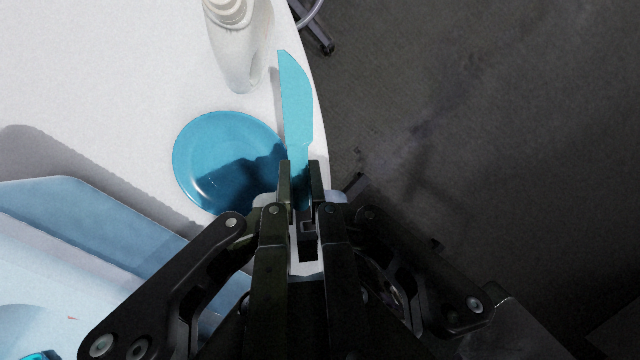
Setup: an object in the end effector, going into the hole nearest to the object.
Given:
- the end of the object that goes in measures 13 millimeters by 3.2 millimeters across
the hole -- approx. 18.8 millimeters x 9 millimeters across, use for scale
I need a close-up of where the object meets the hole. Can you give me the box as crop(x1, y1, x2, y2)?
crop(260, 160, 370, 270)
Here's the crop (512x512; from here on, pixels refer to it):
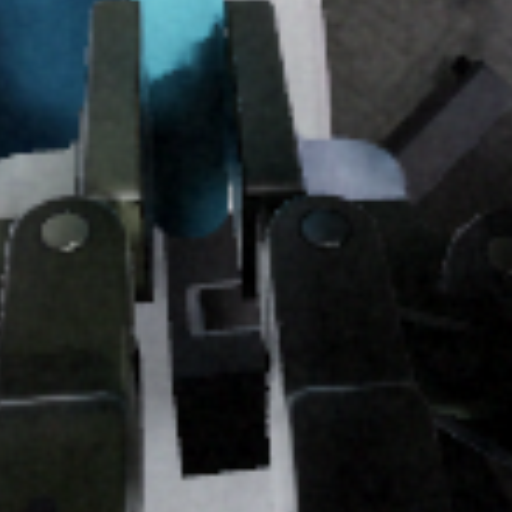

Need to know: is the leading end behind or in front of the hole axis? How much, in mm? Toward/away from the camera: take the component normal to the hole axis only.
Behind, 9.3 mm

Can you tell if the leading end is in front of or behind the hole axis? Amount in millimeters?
Behind, 9.3 mm

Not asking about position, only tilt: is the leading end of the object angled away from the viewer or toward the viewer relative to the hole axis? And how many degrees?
Toward, 2 degrees

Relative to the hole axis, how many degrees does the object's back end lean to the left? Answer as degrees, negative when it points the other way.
-1
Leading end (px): (189, 233)
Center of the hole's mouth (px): (256, 304)
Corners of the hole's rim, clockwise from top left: (196, 288), (309, 277), (318, 319), (200, 332)
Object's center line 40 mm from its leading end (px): (178, 26)
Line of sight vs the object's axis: 46 degrees
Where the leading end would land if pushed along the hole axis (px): (192, 265)
